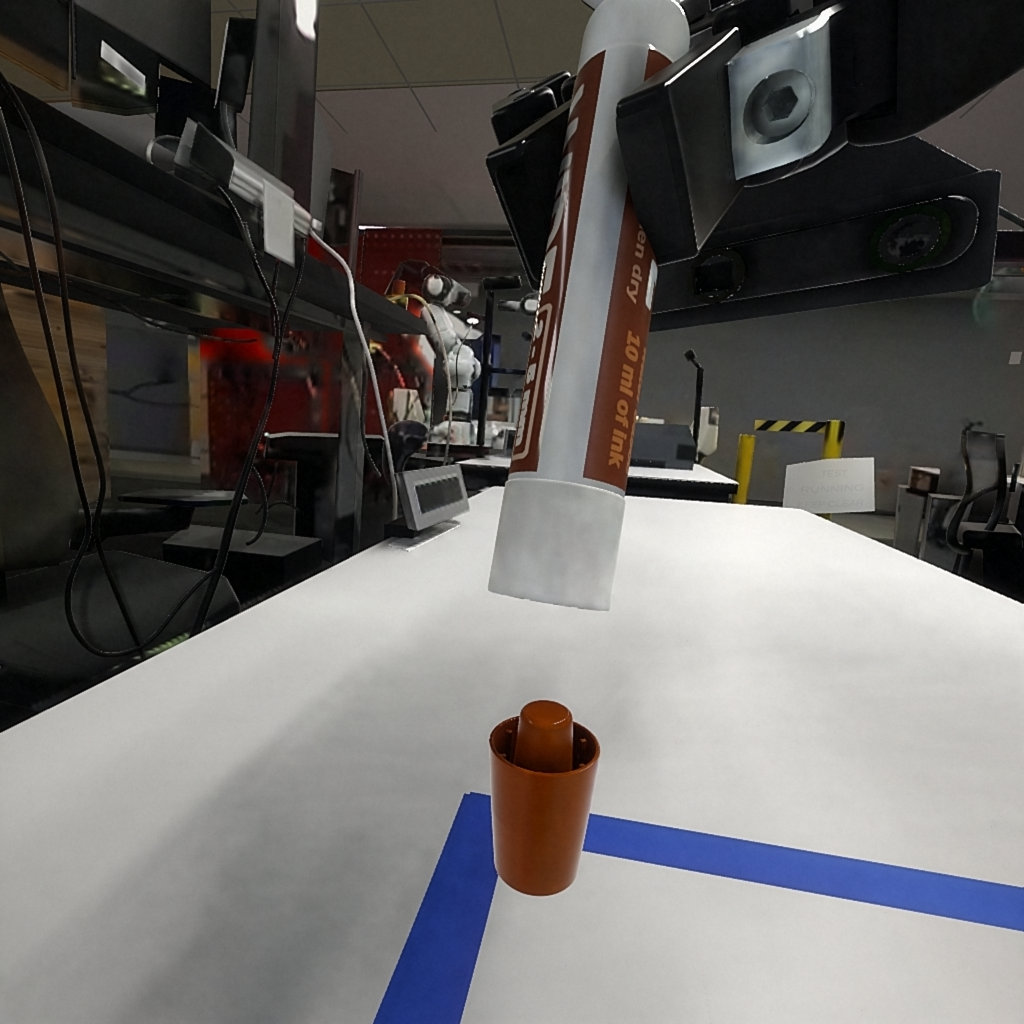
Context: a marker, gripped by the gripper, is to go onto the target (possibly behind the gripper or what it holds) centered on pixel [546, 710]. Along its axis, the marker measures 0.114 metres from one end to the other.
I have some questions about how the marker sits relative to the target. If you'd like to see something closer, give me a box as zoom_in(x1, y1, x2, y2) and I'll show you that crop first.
zoom_in(290, 330, 840, 880)
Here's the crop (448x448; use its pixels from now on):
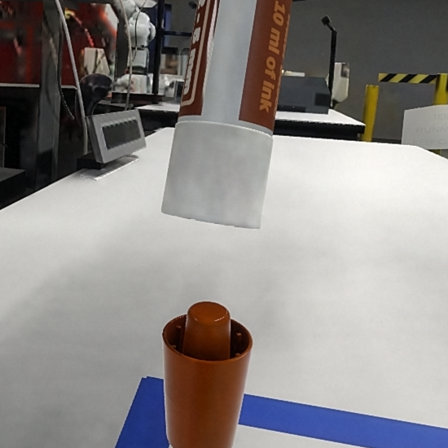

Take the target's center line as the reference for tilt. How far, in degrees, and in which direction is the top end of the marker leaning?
5° to the right

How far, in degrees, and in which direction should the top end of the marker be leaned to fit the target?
5° to the left

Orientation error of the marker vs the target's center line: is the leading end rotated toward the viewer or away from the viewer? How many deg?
toward, 16 degrees

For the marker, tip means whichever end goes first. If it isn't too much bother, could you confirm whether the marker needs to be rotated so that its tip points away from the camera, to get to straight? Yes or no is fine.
Yes

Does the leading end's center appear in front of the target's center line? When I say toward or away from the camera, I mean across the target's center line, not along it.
yes

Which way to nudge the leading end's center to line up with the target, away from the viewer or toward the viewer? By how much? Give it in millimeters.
away, 9 mm

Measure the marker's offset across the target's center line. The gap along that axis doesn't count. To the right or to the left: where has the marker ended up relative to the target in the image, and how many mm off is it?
To the left, 1 mm
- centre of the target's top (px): (209, 310)
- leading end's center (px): (210, 221)
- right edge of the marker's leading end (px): (260, 229)
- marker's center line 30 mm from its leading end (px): (235, 59)
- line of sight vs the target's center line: 62 degrees
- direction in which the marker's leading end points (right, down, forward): [-0.16, 0.98, -0.11]
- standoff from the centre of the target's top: 22 mm
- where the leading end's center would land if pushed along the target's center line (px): (202, 334)
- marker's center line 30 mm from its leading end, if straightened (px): (221, 49)
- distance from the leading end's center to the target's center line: 10 mm
